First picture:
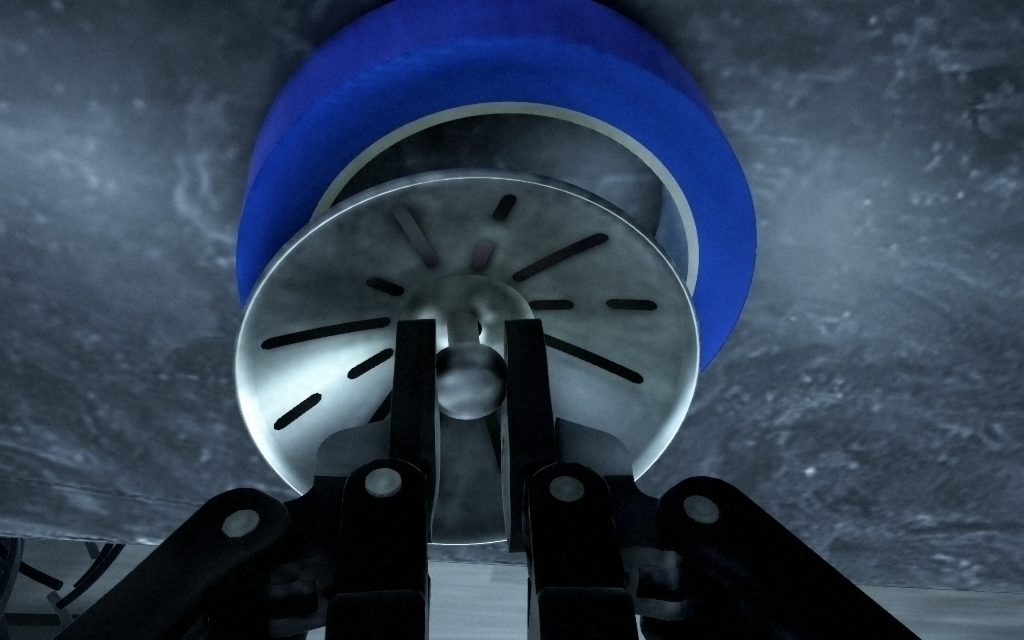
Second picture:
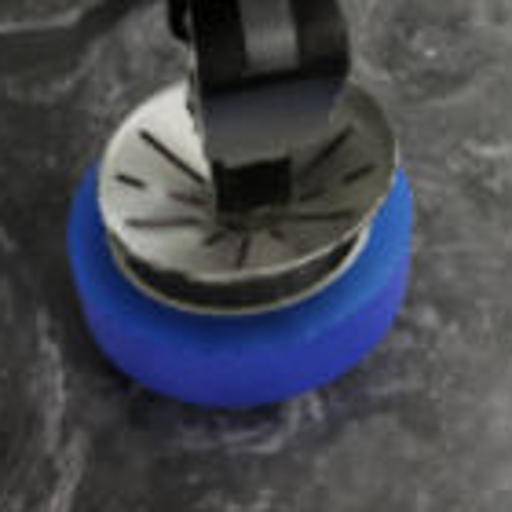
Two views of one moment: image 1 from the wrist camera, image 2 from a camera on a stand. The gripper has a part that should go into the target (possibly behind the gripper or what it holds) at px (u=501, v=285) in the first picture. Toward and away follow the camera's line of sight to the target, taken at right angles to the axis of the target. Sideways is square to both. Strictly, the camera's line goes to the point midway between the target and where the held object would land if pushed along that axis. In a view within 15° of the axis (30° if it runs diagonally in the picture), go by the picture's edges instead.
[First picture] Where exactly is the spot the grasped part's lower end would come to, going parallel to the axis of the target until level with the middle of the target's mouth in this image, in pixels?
[464, 300]
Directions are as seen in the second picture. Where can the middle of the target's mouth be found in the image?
[238, 207]
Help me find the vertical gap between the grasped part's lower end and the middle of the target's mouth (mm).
8.9 mm
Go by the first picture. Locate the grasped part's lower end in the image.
[467, 328]
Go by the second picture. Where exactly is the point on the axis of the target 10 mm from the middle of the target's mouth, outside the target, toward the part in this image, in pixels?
[236, 182]
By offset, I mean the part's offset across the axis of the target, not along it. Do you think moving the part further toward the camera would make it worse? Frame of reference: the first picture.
No
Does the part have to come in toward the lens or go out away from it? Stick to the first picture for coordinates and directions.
in
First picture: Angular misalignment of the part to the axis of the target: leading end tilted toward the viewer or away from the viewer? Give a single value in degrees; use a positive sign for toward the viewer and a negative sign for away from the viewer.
-4
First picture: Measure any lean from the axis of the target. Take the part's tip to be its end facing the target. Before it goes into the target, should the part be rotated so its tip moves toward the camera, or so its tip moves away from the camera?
It should be rotated so its tip moves toward the camera.
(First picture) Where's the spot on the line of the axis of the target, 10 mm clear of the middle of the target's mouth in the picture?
[506, 315]
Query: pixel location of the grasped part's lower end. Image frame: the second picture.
[252, 201]
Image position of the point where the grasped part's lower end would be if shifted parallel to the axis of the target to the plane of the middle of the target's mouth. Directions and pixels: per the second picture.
[254, 223]
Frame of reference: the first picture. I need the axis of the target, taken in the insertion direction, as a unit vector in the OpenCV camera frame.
[-0.09, -0.62, 0.78]
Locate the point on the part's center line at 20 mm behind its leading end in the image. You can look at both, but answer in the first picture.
[473, 391]
